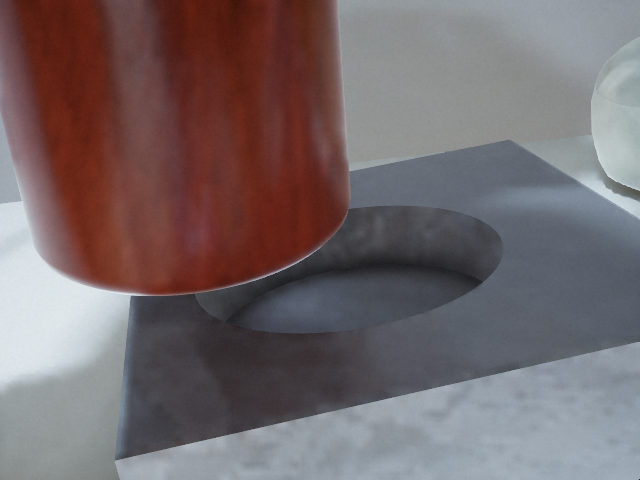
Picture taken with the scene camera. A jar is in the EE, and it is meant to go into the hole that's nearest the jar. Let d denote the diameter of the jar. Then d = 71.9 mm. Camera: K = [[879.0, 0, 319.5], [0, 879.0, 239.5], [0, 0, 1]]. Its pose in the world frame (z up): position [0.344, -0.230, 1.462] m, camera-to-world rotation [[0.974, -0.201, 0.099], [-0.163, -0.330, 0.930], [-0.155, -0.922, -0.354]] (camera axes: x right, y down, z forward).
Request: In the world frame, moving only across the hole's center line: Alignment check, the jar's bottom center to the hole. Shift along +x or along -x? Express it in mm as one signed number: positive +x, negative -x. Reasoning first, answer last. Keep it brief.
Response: Move right ≈ 33.0 mm, along [1.00, -0.05, 0.00]
Move farther from the camera ≈ -2.3 mm, along [0.05, 1.00, 0.00]
x: 33.0 × 1.0 + -2.3 × 0.05 = 32.9 mm
So: 32.9

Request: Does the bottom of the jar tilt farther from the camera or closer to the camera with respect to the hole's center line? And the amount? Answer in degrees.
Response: 6° farther

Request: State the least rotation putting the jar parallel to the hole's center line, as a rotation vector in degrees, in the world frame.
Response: [-6, -4, 0]

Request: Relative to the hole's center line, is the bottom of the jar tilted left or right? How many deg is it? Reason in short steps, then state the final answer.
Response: Bottom at (196,224)
50 mm back along its center line: (162,5)
If it were straight, that would be at (147,3)
The difference has a component of 16.5 px right
At about 4.84 px/mm, that's 16.5 / 4.84 = 3.4 mm
Its upper end leans asin(3.4 / 50) = 4° that way, so its bottom points left
So: 4° left

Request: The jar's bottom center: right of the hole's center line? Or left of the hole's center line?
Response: left

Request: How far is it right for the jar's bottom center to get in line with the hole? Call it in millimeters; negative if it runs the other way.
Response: 33.0

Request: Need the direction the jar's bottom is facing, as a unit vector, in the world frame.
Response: [-0.06, 0.11, -0.99]
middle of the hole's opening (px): (346,259)
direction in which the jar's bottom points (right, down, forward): [0.07, 0.89, 0.45]
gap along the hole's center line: 14.8 mm
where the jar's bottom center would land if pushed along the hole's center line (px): (209,282)
